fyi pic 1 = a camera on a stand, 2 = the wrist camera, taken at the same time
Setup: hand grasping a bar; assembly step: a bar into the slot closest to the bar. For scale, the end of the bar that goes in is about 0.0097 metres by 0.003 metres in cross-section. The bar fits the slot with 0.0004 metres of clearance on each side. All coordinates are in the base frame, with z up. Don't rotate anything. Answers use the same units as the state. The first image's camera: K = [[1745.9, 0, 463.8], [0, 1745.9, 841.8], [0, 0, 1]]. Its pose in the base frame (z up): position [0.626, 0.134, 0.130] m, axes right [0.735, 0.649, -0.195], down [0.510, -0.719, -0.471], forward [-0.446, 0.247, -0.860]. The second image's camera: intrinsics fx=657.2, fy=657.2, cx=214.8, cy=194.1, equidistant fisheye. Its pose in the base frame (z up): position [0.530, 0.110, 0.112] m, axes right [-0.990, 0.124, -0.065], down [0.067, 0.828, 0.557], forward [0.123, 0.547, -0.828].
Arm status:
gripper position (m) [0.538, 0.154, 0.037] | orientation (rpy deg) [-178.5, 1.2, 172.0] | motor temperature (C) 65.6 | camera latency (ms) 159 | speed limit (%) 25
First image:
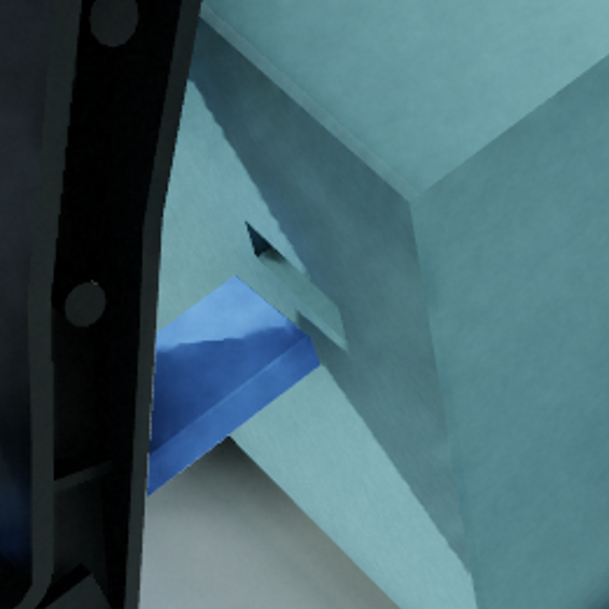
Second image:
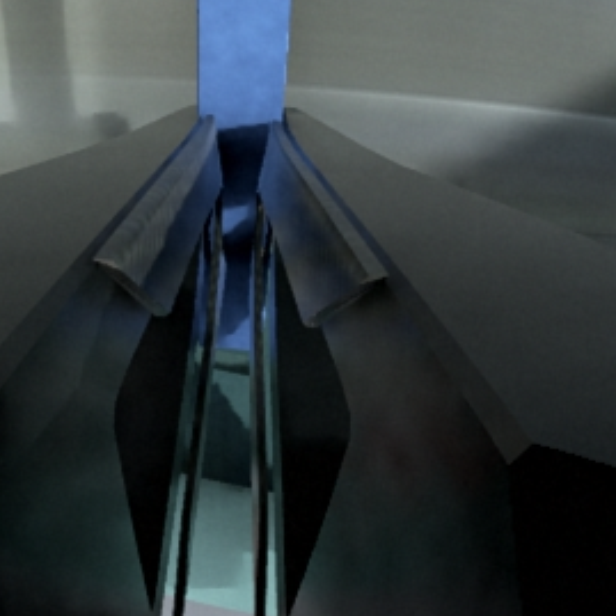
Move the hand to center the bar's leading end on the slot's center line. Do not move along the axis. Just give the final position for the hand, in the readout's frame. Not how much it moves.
[0.538, 0.154, 0.039]
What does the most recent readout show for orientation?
[-178.5, 1.2, 172.0]
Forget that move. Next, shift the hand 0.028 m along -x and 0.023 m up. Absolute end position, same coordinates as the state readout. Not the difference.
[0.510, 0.154, 0.060]
